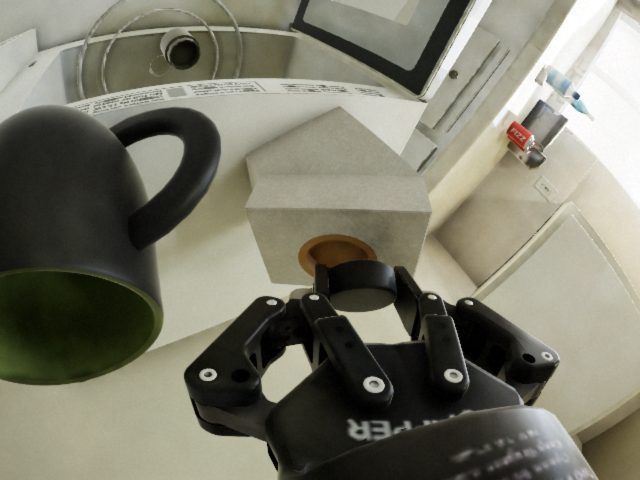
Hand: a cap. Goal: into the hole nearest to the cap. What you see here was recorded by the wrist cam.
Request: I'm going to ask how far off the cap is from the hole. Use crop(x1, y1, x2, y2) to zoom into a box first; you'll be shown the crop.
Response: crop(280, 170, 490, 380)
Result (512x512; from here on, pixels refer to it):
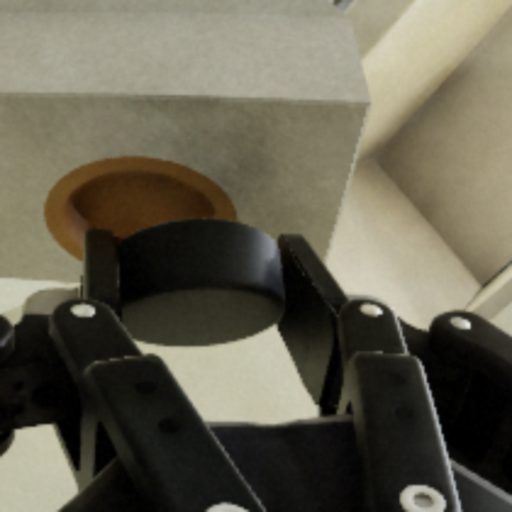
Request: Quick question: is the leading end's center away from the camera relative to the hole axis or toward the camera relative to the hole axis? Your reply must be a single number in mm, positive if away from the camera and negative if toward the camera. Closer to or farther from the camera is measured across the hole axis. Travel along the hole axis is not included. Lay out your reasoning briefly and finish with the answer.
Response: Leading end at (193, 257), hole at (140, 223)
Gap along the axis ≈ 17.7 mm
Pushed straight in, it lands at (195, 203)
Its miss has a component of 24.4 px toward the camera
Scale that way ≈ 2.32 px/mm
Offset = 24.4 / 2.32 = 10.5 mm
Answer: -10.5
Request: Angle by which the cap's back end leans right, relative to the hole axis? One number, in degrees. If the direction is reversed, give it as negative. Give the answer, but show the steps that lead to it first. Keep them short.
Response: Leading end at (193, 257)
10 mm back along its center line: (195, 294)
If it were straight, that would be at (192, 290)
The difference has a component of 3.9 px right
At about 4.11 px/mm, that's 3.9 / 4.11 = 0.9 mm
Its back end leans asin(0.9 / 10) = 5° that way, so its leading end points left
Answer: 5
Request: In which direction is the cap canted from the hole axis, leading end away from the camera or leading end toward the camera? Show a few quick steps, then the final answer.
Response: Leading end at (193, 257)
10 mm back along its center line: (195, 294)
If it were straight, that would be at (192, 290)
The difference has a component of 3.7 px away from the camera
At about 2.23 px/mm, that's 3.7 / 2.23 = 1.7 mm
Its back end leans asin(1.7 / 10) = 10° that way, so its leading end points toward the camera
Answer: toward
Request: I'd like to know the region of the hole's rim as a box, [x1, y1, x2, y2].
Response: [62, 170, 218, 268]
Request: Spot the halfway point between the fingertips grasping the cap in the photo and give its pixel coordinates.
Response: (191, 272)
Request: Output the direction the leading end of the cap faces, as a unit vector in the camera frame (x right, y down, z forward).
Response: [0.02, -0.84, 0.55]
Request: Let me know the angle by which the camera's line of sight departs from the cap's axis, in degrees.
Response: 64 deg
